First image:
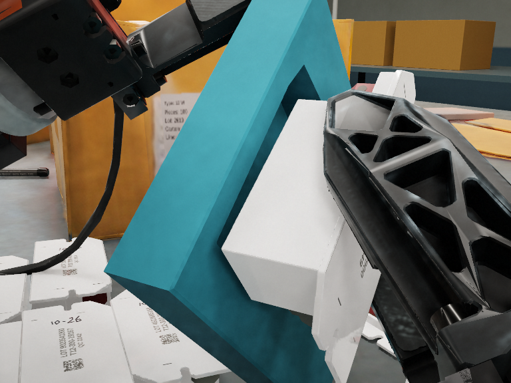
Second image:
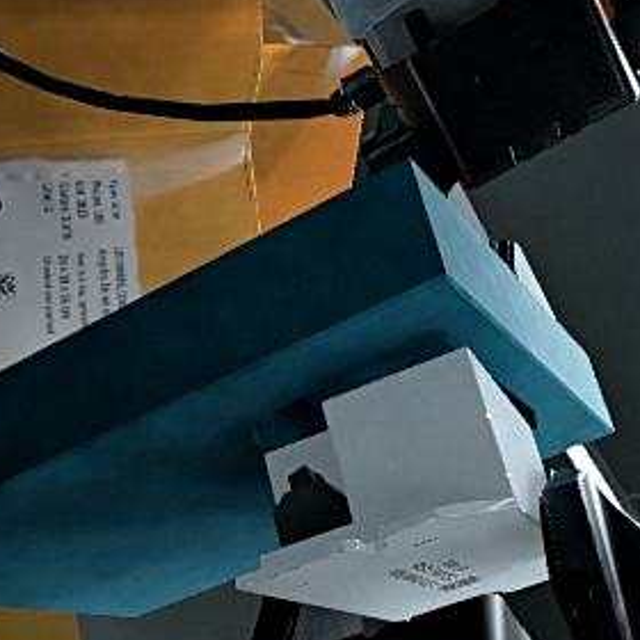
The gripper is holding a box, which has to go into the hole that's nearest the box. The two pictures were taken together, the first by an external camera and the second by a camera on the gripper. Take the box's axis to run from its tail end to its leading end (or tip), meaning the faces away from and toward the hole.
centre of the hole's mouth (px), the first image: (286, 180)
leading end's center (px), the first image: (289, 196)
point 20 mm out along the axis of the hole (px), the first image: (351, 190)
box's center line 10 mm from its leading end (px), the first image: (322, 201)
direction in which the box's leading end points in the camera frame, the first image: [-0.87, -0.13, 0.47]
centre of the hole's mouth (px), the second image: (405, 429)
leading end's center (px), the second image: (405, 438)
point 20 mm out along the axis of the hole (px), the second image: (434, 530)
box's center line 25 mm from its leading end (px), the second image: (445, 571)
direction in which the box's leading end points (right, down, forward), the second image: [-0.26, -0.92, 0.30]
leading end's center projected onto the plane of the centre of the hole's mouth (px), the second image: (399, 419)
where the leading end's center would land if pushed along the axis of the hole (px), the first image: (277, 194)

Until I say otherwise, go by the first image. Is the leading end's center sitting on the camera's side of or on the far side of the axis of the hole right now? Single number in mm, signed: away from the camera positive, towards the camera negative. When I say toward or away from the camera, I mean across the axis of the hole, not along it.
-4

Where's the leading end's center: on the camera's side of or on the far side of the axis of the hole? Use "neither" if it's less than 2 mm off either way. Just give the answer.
camera's side

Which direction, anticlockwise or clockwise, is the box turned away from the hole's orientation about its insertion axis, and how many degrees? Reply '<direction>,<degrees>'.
clockwise,6

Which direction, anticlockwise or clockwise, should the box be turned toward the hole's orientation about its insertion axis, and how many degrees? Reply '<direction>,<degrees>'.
anticlockwise,6

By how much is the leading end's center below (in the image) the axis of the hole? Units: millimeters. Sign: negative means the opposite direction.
+4

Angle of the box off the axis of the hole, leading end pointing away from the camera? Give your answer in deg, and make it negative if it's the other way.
0

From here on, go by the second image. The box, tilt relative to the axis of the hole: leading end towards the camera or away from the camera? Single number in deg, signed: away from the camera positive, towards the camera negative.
-1

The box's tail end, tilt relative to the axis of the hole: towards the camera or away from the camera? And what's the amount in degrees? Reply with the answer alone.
away, 1°
